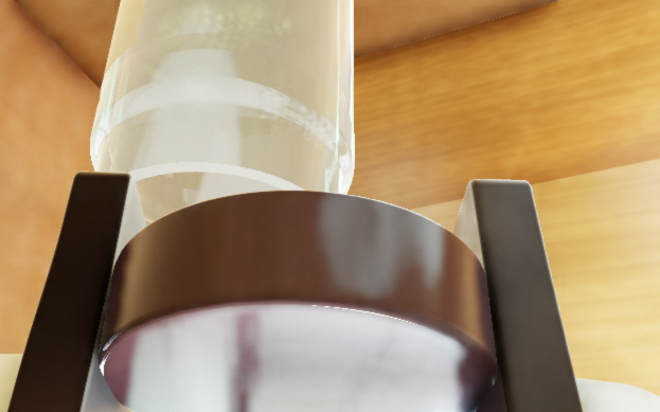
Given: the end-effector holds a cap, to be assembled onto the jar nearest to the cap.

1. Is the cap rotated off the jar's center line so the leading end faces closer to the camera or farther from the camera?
farther
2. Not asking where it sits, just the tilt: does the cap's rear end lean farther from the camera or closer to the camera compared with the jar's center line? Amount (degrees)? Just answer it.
closer, 4.4 degrees
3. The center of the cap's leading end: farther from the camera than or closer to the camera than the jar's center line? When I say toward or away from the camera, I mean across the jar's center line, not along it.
closer
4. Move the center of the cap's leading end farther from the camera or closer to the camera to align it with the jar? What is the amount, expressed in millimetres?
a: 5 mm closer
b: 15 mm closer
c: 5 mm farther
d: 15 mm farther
d
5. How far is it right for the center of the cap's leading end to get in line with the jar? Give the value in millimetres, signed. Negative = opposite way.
-12
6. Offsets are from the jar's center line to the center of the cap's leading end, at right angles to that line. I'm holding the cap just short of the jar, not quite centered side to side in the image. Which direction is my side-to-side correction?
Leftward.
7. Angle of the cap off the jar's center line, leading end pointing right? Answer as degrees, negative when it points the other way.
0.1
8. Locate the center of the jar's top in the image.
(214, 238)
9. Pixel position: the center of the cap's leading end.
(296, 300)
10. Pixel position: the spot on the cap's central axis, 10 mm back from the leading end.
(294, 377)
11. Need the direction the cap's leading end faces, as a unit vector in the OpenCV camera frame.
[0.06, -0.84, 0.54]
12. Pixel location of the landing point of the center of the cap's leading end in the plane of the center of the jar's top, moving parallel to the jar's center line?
(300, 187)
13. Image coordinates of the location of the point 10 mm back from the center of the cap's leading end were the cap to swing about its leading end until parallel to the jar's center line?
(293, 379)
